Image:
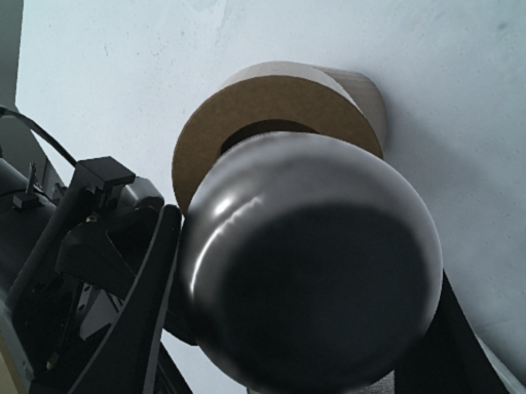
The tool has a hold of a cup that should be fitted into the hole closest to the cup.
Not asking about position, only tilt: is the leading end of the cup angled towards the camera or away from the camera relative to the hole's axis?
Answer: Away

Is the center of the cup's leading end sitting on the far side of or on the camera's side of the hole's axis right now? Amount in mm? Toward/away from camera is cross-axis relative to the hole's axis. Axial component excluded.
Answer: Camera's side, 9.9 mm

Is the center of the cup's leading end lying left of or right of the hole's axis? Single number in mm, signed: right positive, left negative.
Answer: 2.4

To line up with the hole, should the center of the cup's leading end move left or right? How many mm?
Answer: Left, 2.4 mm

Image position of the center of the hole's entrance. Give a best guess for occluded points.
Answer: (276, 185)

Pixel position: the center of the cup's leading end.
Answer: (279, 214)

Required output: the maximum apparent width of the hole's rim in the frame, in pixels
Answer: 135 px

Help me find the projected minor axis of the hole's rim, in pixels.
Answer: 122 px

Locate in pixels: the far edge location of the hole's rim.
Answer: (273, 242)

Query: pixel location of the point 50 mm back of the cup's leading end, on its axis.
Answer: (304, 262)

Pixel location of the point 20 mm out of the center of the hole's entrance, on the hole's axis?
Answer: (275, 202)

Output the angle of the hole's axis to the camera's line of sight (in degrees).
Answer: 25 degrees

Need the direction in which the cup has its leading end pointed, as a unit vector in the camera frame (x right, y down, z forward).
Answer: [-0.10, -0.24, 0.97]

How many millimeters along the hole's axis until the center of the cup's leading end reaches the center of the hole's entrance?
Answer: 50.7 mm

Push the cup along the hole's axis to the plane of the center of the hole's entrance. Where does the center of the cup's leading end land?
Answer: (281, 169)
